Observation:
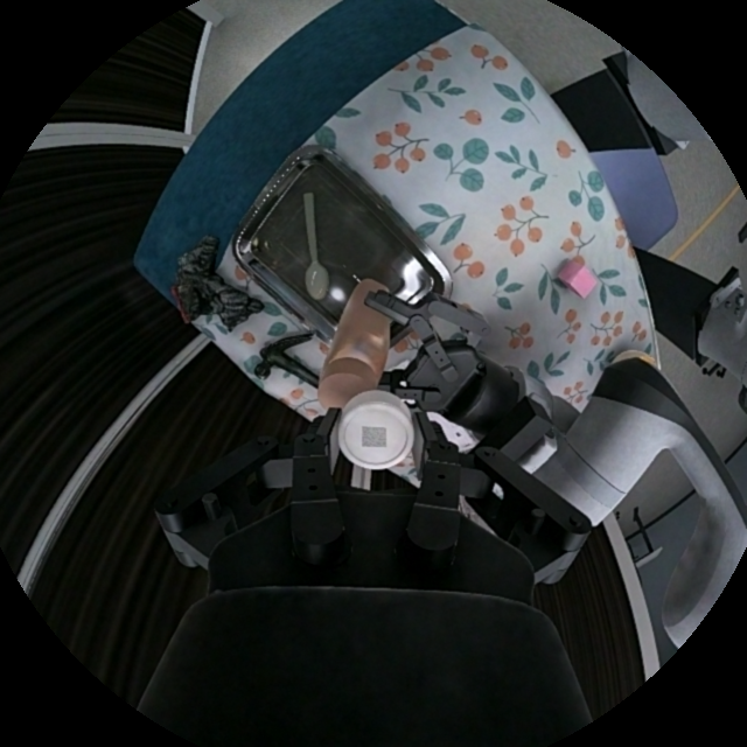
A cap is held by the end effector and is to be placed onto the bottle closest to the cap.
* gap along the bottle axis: 0.0170 m
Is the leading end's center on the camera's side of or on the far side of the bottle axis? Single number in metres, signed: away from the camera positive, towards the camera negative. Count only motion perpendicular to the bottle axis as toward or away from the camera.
0.0023
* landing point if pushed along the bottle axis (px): (377, 404)
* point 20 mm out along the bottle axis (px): (341, 419)
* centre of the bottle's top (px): (346, 397)
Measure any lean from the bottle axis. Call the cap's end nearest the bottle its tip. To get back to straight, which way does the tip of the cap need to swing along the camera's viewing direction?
Toward the camera
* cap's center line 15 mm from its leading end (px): (375, 435)
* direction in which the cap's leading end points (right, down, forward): [0.02, -0.26, 0.96]
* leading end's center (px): (376, 423)
